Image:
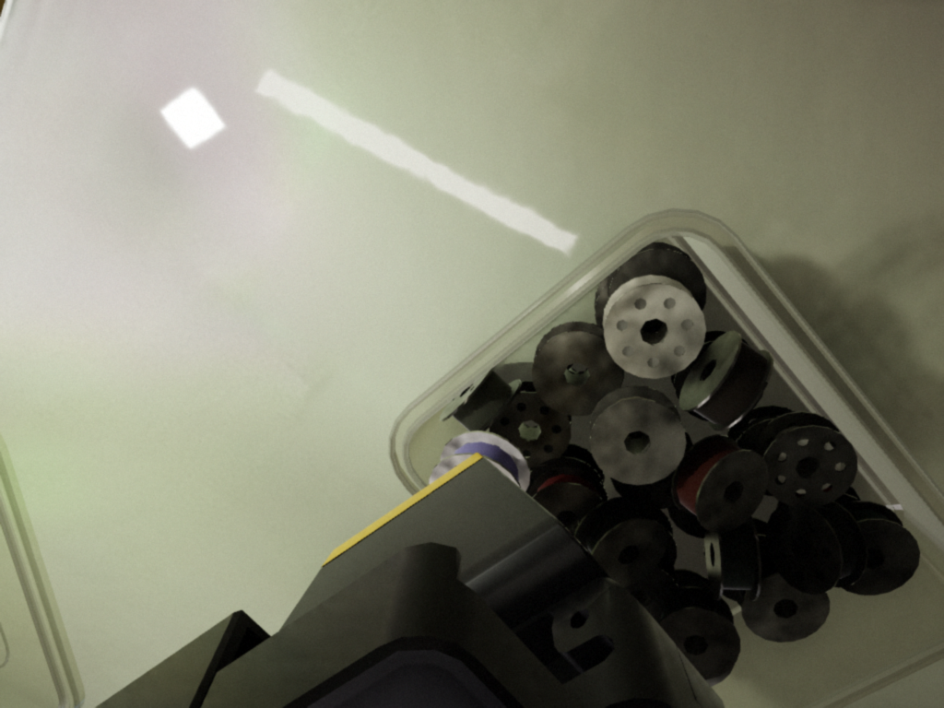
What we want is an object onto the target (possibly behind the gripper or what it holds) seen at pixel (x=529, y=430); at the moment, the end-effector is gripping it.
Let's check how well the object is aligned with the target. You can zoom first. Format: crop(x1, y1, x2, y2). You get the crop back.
crop(350, 320, 620, 590)
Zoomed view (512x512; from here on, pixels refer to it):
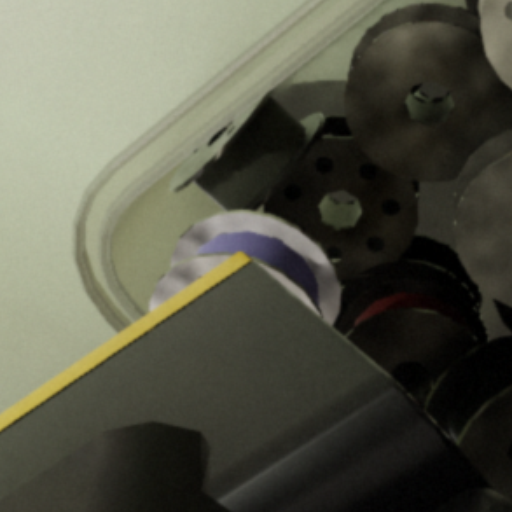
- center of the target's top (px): (339, 210)
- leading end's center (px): (255, 282)
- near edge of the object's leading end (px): (267, 213)
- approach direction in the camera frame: [0.15, -0.32, 0.94]
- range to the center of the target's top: 18.1 cm
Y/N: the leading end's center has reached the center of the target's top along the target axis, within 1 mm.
no
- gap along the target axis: 22.6 mm
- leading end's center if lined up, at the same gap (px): (326, 290)
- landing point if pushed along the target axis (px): (277, 203)
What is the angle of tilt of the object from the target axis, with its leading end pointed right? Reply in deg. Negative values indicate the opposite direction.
5
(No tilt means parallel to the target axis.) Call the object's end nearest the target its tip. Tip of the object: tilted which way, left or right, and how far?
5° to the right
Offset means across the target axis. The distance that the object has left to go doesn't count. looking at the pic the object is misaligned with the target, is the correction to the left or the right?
to the right
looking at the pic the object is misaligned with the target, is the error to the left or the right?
to the left
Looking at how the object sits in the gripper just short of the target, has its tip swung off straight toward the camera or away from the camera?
Its tip has swung 12° toward the camera.
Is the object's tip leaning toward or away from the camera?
It's leaning toward the camera.
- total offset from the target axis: 8.5 mm
